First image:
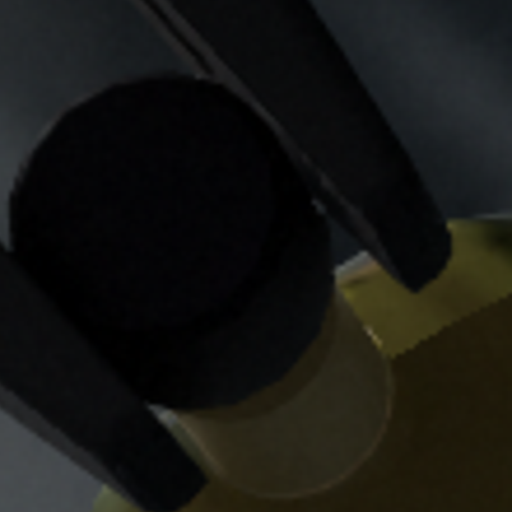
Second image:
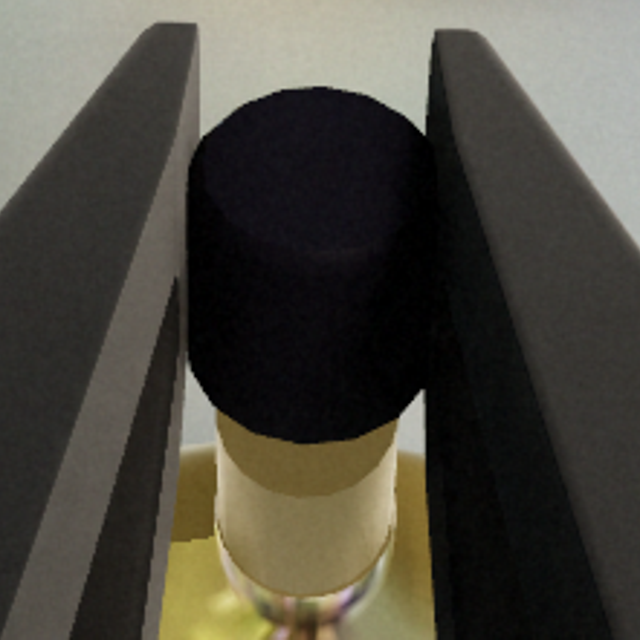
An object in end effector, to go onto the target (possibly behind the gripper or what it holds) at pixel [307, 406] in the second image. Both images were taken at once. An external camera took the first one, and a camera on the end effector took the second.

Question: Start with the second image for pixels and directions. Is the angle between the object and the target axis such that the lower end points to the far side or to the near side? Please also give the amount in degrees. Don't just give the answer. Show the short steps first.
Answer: If it were straight, the object would be seen about 32° from end-on
It's seen about 42° from end-on
Its rear end leans 42 - 32 = 10° to the far side, so its lower end points to the near side
Final answer: Near side, 10 degrees
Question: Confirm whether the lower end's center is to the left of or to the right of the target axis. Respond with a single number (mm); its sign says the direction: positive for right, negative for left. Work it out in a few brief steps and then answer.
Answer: Lower end at [311, 342], target at [307, 406]
Gap along the axis ≈ 6.9 mm
Pushed straight on, it lands at [309, 407]
Its miss has a component of 2.3 px right
Scale that way ≈ 16.0 px/mm
Offset = 2.3 / 16.0 = 0.1 mm
Final answer: 0.1
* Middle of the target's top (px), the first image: [235, 324]
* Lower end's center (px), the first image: [197, 277]
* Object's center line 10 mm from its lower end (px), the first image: [161, 226]
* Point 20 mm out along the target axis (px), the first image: [128, 179]
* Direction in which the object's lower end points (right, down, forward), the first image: [0.22, 0.24, 0.95]
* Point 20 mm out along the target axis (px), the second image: [311, 206]
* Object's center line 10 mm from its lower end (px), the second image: [315, 217]
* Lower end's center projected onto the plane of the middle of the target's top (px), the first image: [233, 325]
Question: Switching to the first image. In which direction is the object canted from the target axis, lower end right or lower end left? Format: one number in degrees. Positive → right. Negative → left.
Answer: -6
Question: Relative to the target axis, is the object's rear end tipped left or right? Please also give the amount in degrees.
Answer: Right, 6 degrees
